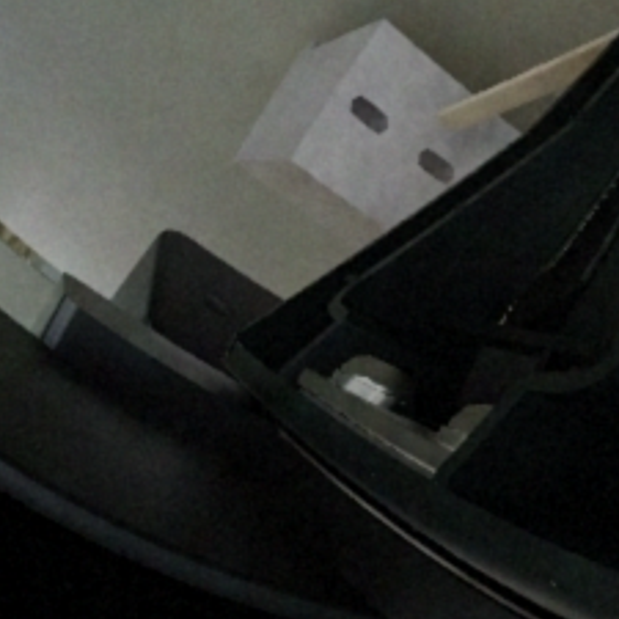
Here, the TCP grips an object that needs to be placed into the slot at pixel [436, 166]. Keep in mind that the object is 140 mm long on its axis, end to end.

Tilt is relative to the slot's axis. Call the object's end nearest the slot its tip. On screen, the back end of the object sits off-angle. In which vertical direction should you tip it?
Down
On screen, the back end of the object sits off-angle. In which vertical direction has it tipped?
Up
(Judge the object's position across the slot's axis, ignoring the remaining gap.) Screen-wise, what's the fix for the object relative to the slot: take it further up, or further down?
Take it further down on the screen.
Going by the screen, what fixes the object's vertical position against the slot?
Bring it lower
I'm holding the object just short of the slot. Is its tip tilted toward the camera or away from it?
Toward the camera.
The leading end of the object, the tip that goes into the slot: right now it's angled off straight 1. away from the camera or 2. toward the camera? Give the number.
2
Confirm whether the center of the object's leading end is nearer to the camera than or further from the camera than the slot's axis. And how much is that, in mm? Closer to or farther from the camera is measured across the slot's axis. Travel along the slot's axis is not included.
further, 0.1 mm
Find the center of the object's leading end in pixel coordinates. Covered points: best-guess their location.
(442, 123)
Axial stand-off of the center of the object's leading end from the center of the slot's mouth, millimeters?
4.2 mm
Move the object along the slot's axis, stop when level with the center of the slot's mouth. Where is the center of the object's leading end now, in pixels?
(432, 124)
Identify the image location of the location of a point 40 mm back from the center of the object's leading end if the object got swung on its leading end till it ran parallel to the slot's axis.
(572, 104)
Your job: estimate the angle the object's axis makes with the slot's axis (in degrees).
13 degrees
